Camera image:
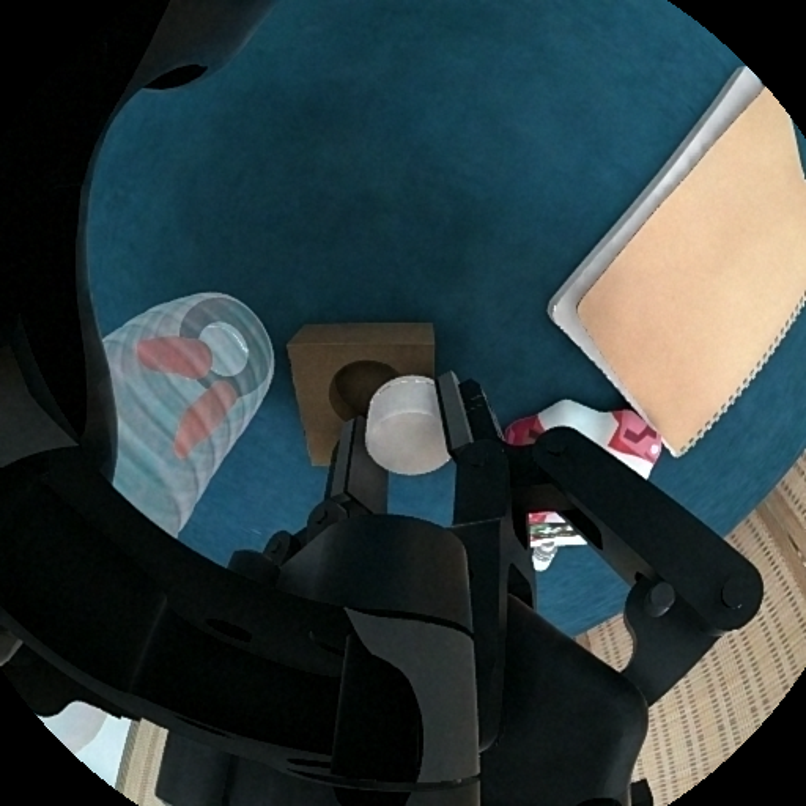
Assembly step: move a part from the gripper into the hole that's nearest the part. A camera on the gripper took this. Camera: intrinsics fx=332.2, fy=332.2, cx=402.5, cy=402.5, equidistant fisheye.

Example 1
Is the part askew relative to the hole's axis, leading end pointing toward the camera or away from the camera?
Toward

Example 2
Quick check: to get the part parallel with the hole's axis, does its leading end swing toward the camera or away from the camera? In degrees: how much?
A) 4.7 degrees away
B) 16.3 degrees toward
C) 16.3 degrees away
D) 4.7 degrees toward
A

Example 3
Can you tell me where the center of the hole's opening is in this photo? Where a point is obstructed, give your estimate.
[369, 397]

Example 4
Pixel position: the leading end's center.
[411, 410]

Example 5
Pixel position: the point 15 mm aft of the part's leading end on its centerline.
[412, 436]

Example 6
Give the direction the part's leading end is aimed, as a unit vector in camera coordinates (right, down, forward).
[-0.01, -0.60, 0.80]

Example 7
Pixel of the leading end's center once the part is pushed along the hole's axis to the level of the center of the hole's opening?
[411, 402]
